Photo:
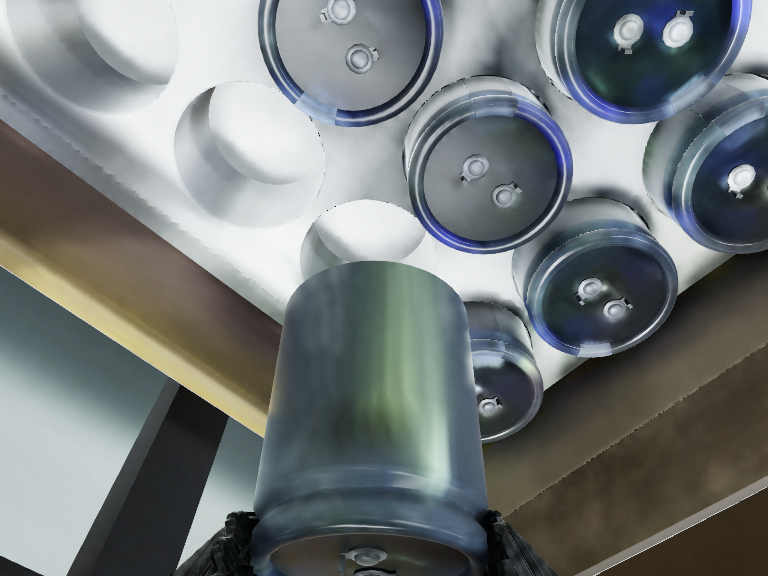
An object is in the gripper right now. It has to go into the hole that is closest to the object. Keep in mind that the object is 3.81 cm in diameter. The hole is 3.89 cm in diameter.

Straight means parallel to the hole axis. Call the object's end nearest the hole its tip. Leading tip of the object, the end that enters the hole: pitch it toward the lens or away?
Away

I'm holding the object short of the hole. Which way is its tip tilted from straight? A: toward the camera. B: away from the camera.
A

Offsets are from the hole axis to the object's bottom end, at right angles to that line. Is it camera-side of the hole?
Yes.

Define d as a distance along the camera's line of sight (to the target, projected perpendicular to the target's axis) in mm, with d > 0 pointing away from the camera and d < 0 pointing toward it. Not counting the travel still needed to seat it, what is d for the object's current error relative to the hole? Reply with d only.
-11.3

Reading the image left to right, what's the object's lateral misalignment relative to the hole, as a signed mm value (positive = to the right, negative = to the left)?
+2.8 mm
